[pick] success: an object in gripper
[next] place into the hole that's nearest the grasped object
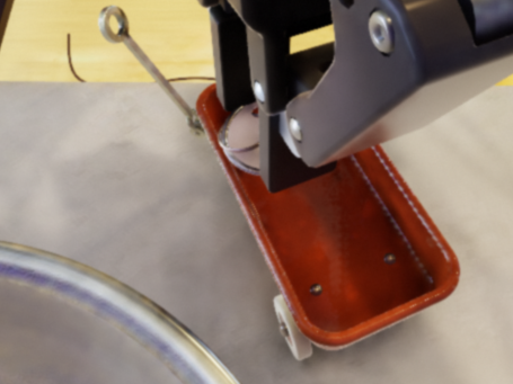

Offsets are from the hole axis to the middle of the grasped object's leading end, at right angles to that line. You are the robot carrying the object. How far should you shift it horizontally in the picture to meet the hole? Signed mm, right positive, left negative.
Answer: +14 mm
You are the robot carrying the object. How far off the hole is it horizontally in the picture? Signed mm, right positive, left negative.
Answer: -14 mm
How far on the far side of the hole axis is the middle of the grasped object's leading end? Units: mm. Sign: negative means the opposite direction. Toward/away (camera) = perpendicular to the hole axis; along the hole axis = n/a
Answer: 8
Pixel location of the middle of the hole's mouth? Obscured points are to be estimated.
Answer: (315, 175)
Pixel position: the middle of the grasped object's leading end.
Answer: (270, 134)
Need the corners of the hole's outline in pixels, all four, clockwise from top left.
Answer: (197, 93), (313, 55), (462, 277), (318, 343)
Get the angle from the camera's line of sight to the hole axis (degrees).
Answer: 34.2 degrees
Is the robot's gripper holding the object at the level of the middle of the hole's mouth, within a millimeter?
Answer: no
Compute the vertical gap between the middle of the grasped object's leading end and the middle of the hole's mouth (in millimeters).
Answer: 11 mm
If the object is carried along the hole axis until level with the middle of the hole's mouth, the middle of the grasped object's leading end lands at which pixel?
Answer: (272, 155)
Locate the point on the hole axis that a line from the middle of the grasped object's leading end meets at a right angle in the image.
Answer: (316, 154)
